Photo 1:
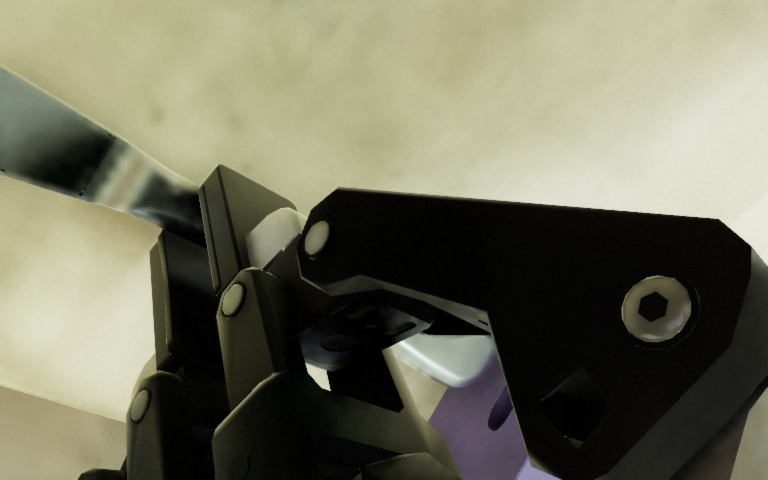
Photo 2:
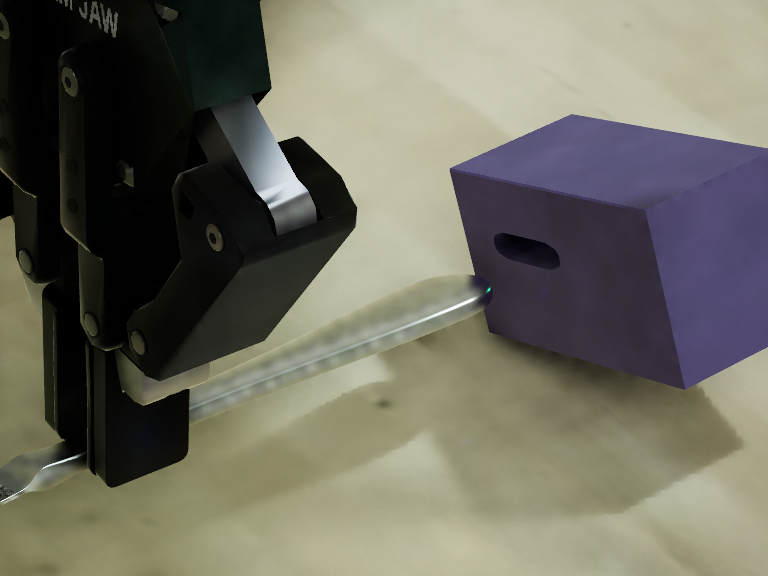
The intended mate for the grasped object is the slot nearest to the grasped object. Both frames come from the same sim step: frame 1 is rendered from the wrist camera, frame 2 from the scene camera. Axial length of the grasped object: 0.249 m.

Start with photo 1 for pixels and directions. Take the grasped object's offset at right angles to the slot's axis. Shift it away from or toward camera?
Toward

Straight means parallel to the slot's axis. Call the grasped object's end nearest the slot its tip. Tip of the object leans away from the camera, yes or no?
Yes

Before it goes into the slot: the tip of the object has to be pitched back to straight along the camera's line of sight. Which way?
Toward the lens

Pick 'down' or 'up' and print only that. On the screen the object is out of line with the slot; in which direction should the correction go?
down
